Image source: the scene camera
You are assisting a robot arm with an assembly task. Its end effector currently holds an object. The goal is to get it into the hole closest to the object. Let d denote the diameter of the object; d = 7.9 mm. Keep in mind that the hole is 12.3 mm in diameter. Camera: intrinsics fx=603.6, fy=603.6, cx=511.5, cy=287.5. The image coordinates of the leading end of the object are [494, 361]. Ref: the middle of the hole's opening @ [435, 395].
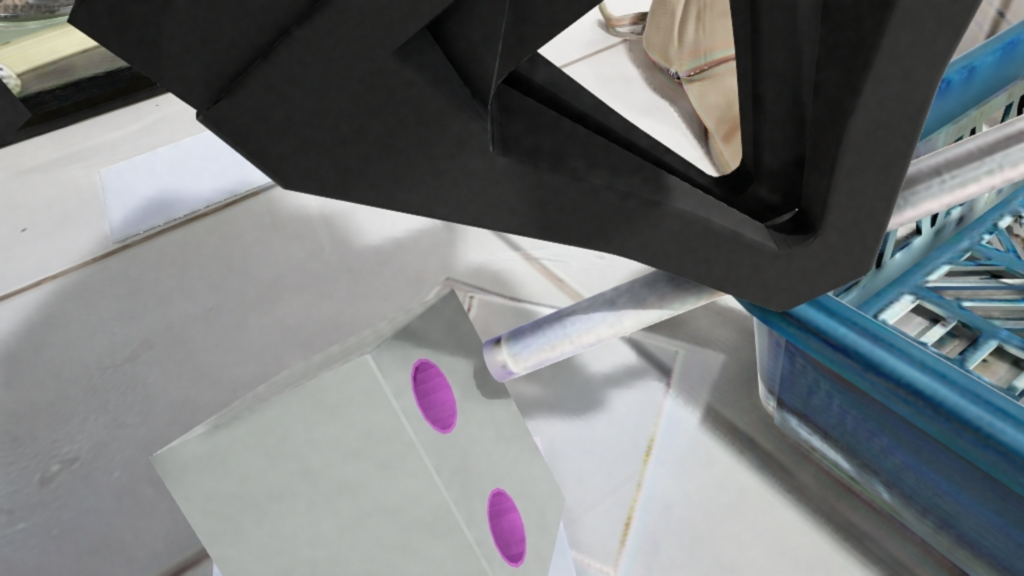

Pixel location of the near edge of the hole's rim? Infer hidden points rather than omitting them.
[418, 402]

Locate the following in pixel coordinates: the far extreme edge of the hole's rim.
[450, 388]

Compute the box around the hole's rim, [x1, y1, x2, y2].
[413, 362, 454, 430]

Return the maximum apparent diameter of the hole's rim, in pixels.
72 px

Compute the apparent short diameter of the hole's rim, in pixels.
34 px

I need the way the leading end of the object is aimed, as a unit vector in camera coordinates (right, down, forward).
[-0.87, 0.39, 0.31]

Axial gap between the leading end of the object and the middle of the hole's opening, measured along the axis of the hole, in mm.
10.5 mm

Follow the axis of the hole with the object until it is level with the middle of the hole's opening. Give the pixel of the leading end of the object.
[444, 383]

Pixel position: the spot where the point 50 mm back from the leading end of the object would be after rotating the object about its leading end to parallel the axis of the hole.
[777, 238]

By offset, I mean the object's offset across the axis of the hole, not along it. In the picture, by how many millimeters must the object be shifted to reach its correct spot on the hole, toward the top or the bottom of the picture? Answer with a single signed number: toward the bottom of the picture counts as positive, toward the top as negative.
+1.3 mm

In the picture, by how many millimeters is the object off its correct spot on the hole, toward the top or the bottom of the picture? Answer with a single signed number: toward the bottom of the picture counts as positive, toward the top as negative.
-1.3 mm

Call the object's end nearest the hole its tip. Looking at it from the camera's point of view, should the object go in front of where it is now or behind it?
front

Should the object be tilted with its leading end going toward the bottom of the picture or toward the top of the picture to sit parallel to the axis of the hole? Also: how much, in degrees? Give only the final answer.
Down, 1°

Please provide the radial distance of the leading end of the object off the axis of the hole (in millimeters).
5.2 mm

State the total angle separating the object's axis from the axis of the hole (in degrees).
1°
